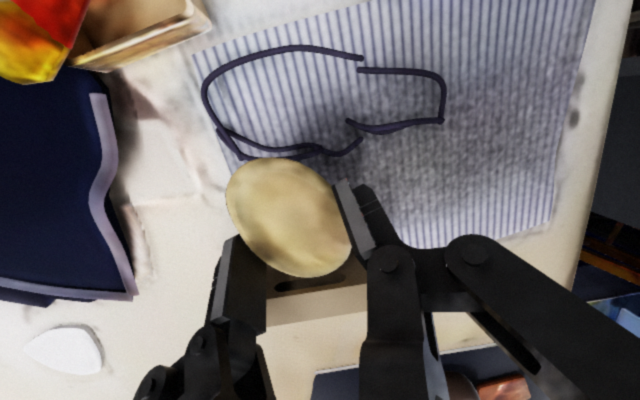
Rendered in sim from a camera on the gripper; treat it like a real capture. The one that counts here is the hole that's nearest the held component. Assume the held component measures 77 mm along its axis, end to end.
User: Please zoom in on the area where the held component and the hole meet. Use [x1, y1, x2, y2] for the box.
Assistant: [170, 110, 440, 380]
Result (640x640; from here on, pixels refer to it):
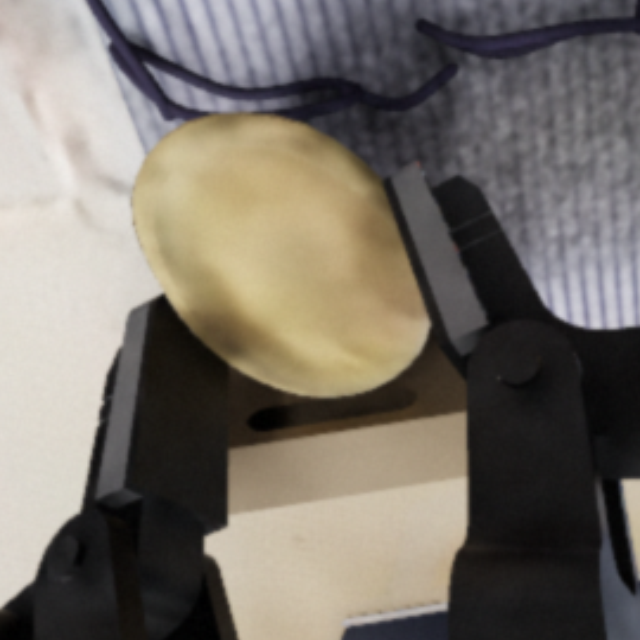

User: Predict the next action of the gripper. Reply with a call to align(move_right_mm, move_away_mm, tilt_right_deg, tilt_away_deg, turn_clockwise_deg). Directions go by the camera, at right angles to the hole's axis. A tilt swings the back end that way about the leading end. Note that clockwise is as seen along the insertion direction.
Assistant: align(-9.8, -3.3, 17, 18, 0)
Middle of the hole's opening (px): [332, 408]
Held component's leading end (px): [371, 383]
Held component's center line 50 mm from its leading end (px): [273, 242]
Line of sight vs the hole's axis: 50°
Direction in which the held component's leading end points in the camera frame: [0.36, 0.68, 0.63]
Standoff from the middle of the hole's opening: 2.4 mm
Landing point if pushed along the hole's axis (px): [372, 391]
